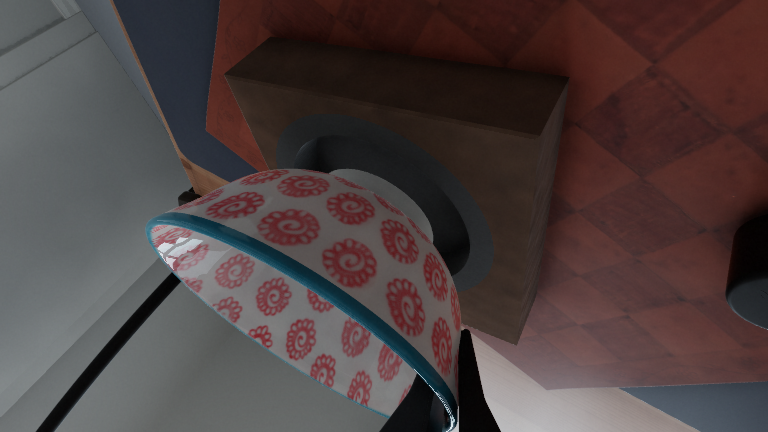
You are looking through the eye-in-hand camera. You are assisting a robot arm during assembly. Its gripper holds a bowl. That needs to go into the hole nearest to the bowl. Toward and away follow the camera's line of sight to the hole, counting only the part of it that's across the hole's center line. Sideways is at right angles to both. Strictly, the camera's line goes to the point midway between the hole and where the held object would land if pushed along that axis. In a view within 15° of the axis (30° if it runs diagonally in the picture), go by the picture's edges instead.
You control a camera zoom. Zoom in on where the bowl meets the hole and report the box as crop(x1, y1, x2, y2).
crop(140, 0, 550, 410)
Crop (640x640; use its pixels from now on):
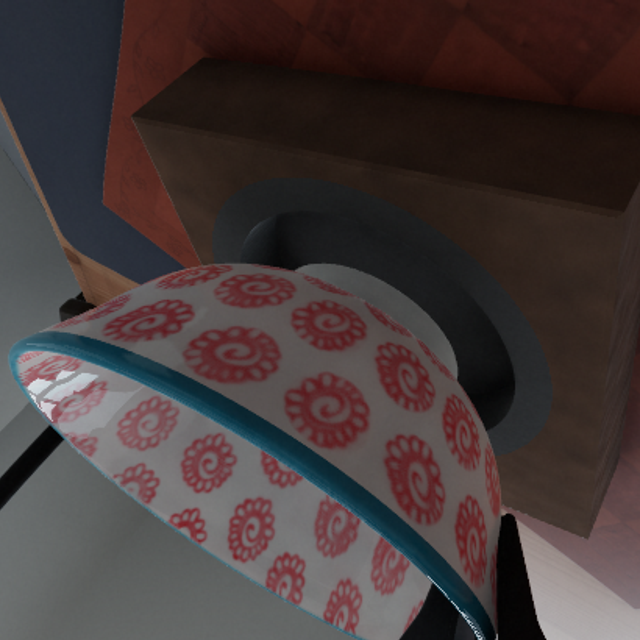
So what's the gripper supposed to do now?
Tilt the bowl's back end 2.5 degrees toward the camera, pivoting on its leading end. Shift the bowl 9.1 mm away from the camera. Then slide it straight in.
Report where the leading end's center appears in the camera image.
(370, 332)
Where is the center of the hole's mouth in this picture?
(369, 336)
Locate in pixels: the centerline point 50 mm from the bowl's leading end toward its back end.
(261, 495)
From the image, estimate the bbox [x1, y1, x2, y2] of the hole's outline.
[241, 211, 514, 437]
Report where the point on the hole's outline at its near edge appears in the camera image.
(426, 256)
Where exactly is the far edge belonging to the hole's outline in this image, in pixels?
(330, 391)
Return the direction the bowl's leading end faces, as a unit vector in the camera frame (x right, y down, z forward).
[0.48, -0.73, 0.48]
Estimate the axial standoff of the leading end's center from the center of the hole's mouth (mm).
4.2 mm
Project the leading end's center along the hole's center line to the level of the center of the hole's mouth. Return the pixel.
(378, 321)
